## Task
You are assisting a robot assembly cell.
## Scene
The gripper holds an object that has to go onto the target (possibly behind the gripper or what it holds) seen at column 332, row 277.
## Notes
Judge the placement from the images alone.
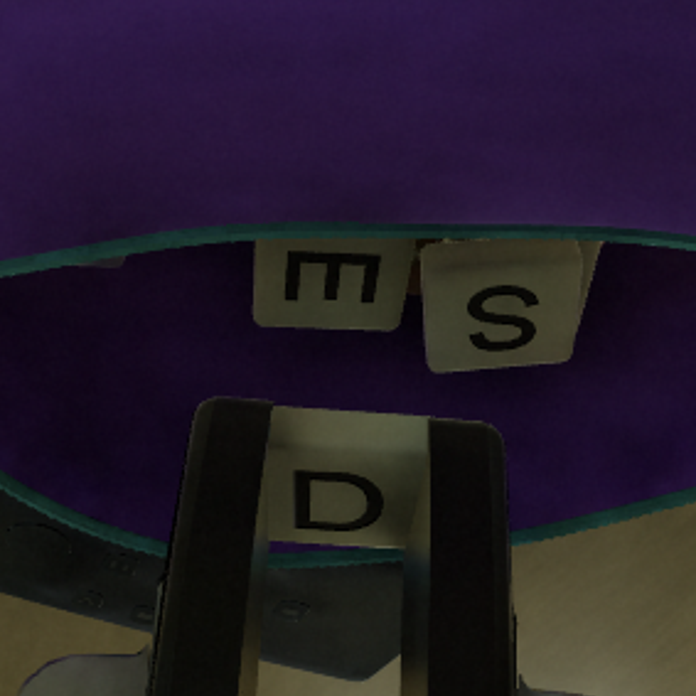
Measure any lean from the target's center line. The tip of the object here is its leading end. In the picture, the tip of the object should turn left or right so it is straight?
left

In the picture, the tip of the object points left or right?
right

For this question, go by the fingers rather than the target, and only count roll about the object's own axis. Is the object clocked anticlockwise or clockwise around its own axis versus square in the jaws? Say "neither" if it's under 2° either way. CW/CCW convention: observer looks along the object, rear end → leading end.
neither

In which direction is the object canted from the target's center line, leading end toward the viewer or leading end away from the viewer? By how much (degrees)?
2° toward

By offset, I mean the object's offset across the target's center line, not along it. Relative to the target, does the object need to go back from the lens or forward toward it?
Forward toward the lens, 2 mm.

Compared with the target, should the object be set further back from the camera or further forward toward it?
Further forward
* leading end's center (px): (342, 463)
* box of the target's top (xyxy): [251, 212, 422, 335]
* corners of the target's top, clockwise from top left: (255, 212), (422, 220), (400, 335), (251, 330)
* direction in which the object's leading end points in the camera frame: [0.04, -0.82, 0.57]
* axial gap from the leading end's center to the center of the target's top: 2.7 cm
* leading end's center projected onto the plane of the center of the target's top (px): (334, 286)
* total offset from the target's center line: 0.2 cm
